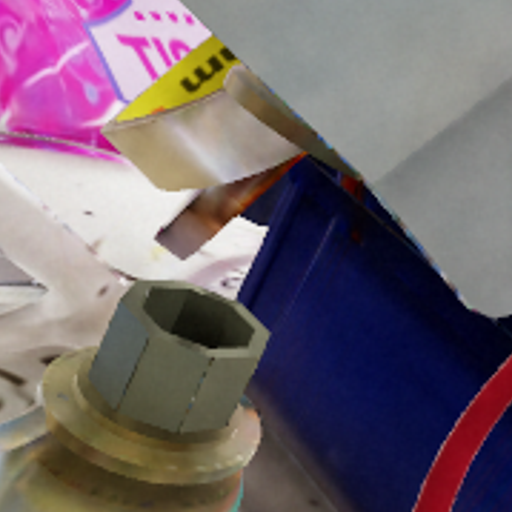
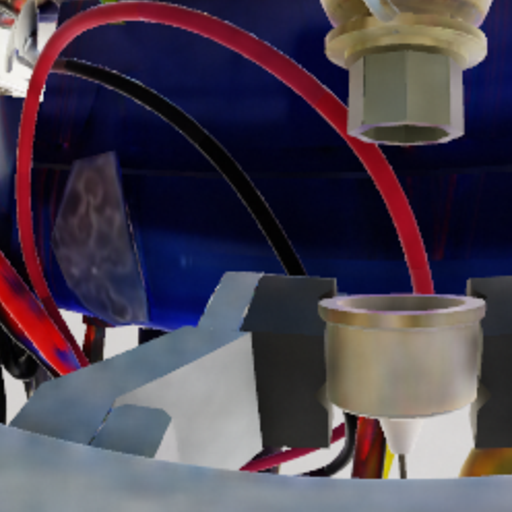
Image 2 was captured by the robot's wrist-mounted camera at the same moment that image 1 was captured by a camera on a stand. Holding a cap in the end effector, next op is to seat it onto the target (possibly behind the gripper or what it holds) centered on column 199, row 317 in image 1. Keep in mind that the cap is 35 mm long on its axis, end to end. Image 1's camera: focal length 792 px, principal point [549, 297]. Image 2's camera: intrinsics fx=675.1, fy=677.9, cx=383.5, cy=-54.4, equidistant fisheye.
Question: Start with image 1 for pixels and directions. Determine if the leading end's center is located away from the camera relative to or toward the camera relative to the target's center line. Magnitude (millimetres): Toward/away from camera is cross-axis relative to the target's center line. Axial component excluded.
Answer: Away, 1 mm

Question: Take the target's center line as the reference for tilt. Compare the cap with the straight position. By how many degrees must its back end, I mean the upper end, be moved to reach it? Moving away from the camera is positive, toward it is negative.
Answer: -2°

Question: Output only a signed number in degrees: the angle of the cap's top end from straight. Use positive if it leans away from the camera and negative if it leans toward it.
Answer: 2
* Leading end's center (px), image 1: [328, 142]
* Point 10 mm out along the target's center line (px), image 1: [242, 225]
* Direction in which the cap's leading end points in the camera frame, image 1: [-0.55, 0.82, 0.18]
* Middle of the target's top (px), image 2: [405, 134]
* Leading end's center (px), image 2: [402, 302]
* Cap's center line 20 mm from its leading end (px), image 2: [401, 456]
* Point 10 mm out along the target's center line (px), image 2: [405, 217]
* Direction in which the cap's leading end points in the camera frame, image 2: [0.00, -0.92, 0.39]
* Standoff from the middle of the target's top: 20 mm
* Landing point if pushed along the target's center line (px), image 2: [403, 140]
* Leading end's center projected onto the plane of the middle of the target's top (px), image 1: [240, 326]
